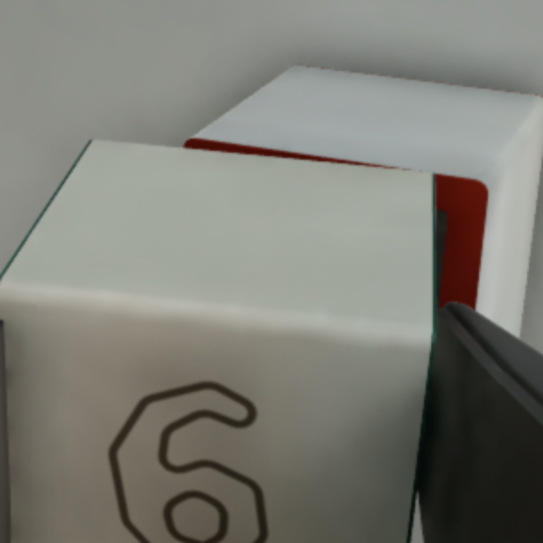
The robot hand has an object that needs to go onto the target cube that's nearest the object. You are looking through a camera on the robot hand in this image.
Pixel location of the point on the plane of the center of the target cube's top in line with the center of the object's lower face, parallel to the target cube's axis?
[281, 272]

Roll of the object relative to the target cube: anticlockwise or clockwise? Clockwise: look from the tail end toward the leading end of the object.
clockwise

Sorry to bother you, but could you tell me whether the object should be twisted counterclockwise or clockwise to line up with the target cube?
Counterclockwise

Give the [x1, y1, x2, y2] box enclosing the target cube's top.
[176, 135, 491, 472]

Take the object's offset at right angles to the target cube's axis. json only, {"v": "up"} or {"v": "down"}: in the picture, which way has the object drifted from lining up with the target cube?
{"v": "up"}

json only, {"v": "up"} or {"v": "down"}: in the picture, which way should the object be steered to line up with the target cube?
{"v": "down"}

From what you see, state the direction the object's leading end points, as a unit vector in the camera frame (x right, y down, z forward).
[0.15, -0.43, 0.89]

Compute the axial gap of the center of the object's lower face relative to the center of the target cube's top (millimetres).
7.6 mm

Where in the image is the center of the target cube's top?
[320, 304]

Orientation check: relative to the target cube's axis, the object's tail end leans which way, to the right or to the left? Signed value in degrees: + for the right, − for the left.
+14

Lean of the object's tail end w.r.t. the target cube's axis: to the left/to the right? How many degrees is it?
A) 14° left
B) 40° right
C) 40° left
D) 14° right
D

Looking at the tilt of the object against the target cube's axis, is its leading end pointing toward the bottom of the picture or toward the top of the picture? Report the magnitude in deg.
up, 3°

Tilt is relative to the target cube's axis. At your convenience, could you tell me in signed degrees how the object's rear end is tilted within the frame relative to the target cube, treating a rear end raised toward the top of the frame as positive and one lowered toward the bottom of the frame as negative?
-3°
